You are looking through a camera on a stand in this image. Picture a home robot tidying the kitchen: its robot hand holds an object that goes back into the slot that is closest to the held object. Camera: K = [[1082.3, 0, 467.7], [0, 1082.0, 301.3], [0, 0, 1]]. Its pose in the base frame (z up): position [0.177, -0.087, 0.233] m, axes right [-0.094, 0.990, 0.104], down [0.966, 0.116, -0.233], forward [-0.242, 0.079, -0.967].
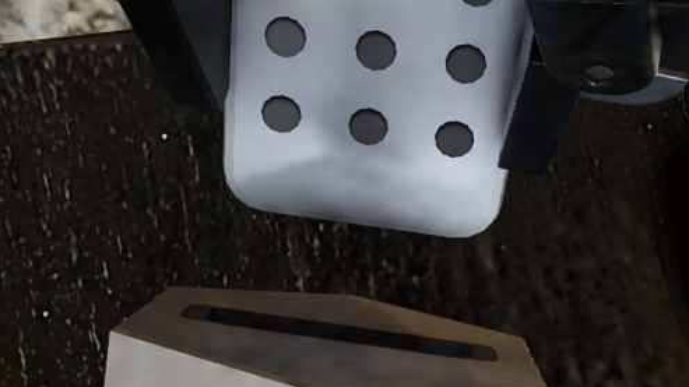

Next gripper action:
Tilt the object's back end 24° away from the camera, pivoting on its leading end. Move the object 1.9 mm away from the camera. Then slide it straight in.

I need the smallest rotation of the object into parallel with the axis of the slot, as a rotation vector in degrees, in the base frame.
[-1, -24, -1]

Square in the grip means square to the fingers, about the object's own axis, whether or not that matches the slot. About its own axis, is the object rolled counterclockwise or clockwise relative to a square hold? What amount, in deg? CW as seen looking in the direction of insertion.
Counterclockwise, 4°

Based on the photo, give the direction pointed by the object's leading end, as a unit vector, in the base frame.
[0.67, 0.00, -0.74]
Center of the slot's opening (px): [341, 332]
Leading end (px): [361, 214]
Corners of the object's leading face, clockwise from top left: [249, 183], [478, 216], [477, 245], [237, 211]
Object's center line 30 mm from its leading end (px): [379, 37]
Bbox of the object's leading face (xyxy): [237, 183, 478, 245]
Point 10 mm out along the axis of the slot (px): [350, 274]
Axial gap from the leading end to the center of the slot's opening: 20.4 mm
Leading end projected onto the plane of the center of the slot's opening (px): [344, 335]
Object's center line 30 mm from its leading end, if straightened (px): [388, 26]
